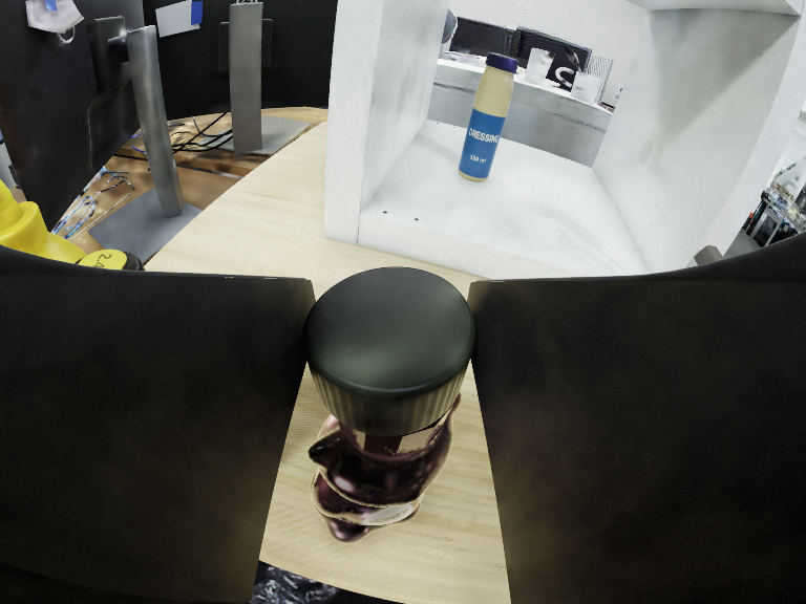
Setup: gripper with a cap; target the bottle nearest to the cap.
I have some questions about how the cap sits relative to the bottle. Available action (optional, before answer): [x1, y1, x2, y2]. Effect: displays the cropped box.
[260, 280, 510, 530]
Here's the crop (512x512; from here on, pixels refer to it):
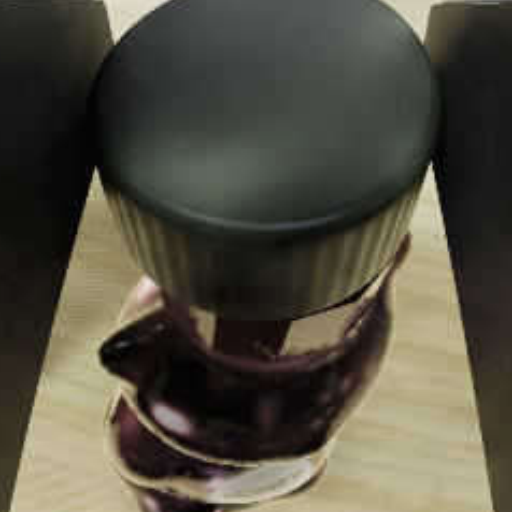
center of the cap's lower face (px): [264, 178]
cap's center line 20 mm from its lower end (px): [260, 78]
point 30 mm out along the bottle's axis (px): [314, 41]
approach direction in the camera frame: [-0.14, 0.70, 0.70]
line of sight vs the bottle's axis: 33°
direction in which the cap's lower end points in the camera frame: [-0.01, 0.66, 0.75]
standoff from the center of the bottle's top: 5 mm
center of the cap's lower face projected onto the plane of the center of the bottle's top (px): [259, 201]
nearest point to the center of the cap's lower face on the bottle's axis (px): [281, 179]
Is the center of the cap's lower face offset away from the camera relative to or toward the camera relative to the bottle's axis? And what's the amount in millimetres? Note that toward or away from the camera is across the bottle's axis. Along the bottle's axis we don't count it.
0 mm
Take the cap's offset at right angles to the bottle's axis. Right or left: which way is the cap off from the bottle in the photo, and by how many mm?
Left, 2 mm
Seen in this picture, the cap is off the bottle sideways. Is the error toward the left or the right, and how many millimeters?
Toward the left, 2 mm
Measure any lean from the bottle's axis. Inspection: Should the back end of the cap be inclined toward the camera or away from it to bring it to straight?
The back end should be inclined 5° away from the camera.
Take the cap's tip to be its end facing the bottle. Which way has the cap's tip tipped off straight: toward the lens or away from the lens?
Away from the lens, by 5°.
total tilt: 8°
